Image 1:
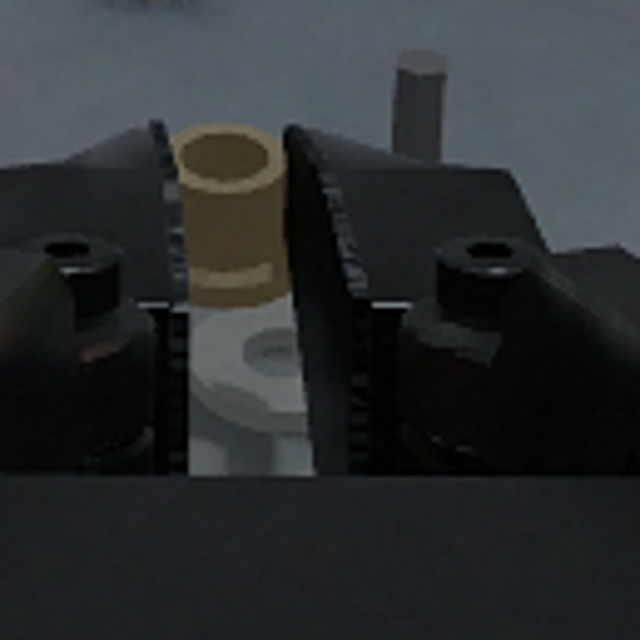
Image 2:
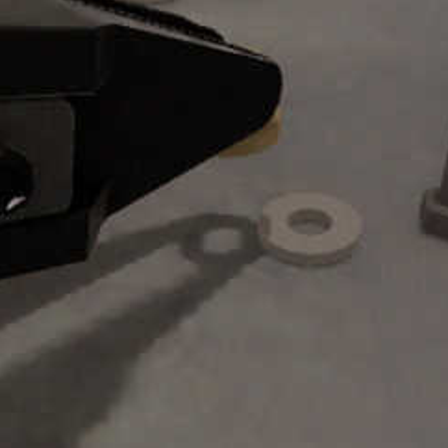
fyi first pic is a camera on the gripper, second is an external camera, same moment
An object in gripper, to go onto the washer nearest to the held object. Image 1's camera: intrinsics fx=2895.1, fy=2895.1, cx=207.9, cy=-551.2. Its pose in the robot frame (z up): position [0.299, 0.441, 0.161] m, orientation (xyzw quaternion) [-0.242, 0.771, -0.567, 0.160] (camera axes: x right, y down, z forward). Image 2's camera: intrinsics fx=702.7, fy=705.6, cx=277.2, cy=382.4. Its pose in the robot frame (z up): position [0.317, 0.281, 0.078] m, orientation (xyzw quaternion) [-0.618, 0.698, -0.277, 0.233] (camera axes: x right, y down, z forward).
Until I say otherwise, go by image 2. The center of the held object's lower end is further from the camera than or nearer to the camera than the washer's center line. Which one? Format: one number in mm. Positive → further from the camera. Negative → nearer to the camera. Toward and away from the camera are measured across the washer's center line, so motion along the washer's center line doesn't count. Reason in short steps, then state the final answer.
Image 2: leading end at [229, 130], washer at [309, 221]
Image 1: leading end at [222, 257], washer at [283, 353]
Let g be the gap along the axis, d the offset away from image 2's camera, and s the offset to the right in image 2
s ≈ -11.5 mm
In image 2 it looks 11.2 mm out along the axis: 0.82 g + 0.57 d + 0.04 s = 11.2
In image 1 it looks -5.1 mm across the axis (right is positive): -0.78 d + 0.62 s = -5.1
Solving: g = 16.0 mm, d = -2.6 mm
Answer: -2.6

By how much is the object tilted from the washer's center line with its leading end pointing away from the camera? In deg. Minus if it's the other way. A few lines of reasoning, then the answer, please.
If it were straight, the object would be seen about 62° from end-on
It's seen about 62° from end-on
Its top leans 62 - 62 = 0°
Answer: 0
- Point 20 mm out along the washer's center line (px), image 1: [292, 142]
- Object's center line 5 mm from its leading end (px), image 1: [223, 201]
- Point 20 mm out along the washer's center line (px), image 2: [317, 92]
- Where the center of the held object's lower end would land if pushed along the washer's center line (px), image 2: [233, 230]
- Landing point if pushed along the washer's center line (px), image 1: [216, 429]
